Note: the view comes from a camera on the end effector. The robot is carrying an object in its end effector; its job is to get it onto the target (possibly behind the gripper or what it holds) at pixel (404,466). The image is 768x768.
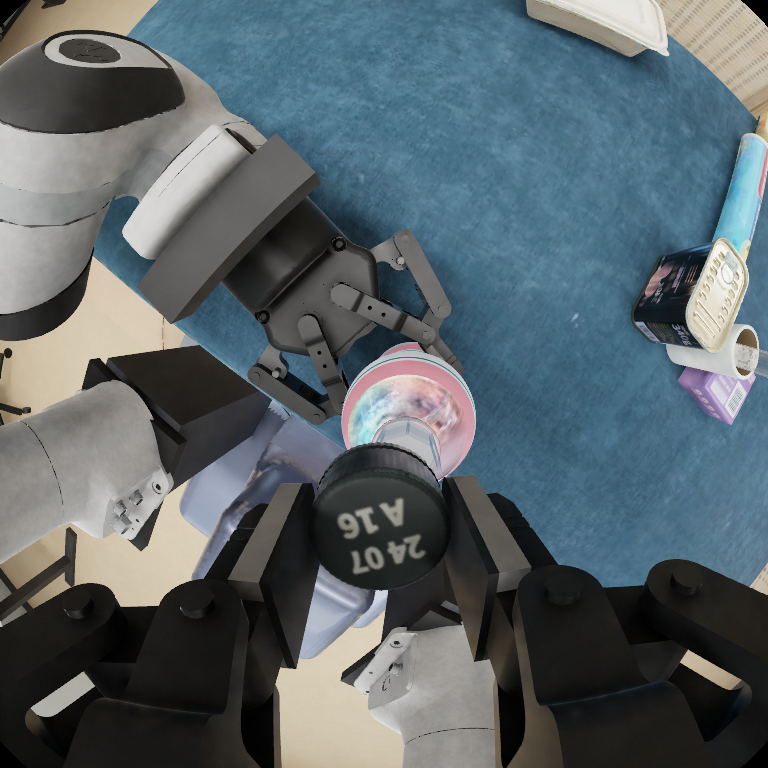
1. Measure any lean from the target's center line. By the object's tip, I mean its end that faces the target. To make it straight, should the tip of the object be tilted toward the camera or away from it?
The tip should be tilted 4.3° toward the camera.

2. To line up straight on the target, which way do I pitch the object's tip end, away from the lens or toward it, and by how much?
Toward the lens, 4.3°

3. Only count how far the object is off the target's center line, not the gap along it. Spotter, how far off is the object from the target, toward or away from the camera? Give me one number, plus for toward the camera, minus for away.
+3.8 mm

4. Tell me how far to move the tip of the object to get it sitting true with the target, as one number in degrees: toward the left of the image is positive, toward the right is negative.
-6.0°

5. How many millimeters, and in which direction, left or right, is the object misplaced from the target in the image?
5.4 mm, left

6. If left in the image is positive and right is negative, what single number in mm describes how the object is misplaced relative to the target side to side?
+5.4 mm
